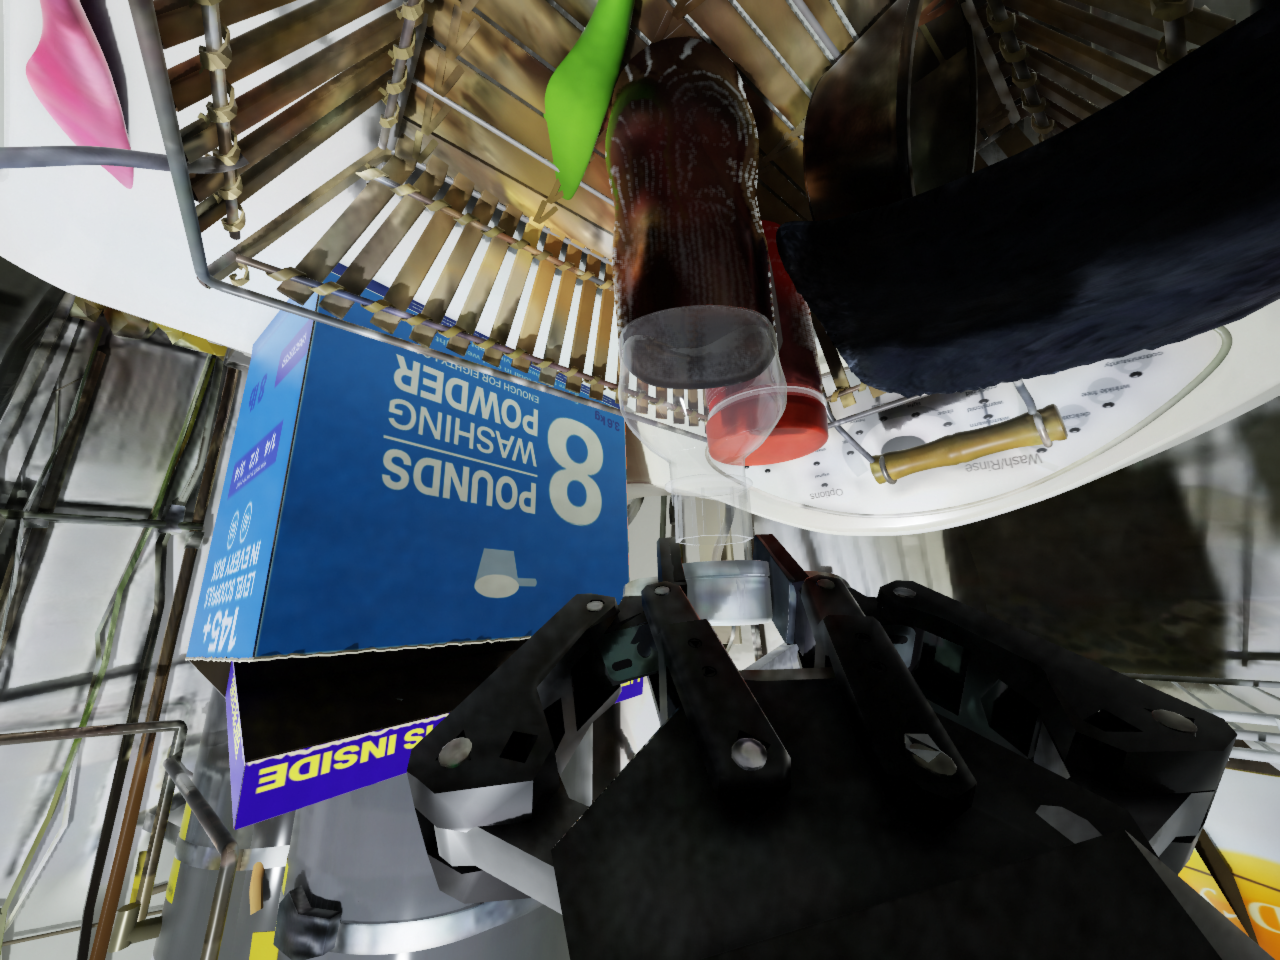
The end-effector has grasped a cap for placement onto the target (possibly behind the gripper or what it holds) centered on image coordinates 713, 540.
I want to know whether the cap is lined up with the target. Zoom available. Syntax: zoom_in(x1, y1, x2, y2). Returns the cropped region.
zoom_in(650, 510, 800, 660)
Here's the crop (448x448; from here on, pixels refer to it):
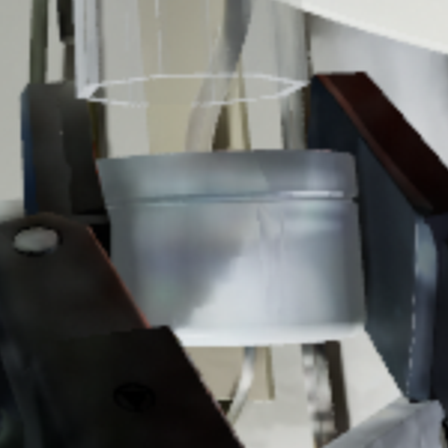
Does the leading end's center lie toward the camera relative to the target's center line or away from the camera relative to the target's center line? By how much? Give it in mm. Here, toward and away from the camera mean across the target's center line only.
Can't tell exactly from this view: probably between 1.0 mm toward and 10.0 mm away. I'd look again from closer, or from another side.
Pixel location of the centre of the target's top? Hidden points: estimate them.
[188, 91]
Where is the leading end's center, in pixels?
[214, 160]
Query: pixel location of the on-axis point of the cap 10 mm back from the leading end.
[221, 250]
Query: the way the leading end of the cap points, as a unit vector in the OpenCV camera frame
[-0.02, -0.97, 0.26]
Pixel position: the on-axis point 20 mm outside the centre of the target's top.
[199, 272]
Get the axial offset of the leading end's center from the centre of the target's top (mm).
7.6 mm
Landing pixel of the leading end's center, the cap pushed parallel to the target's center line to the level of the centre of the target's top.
[210, 94]
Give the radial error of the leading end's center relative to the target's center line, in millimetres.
4.4 mm
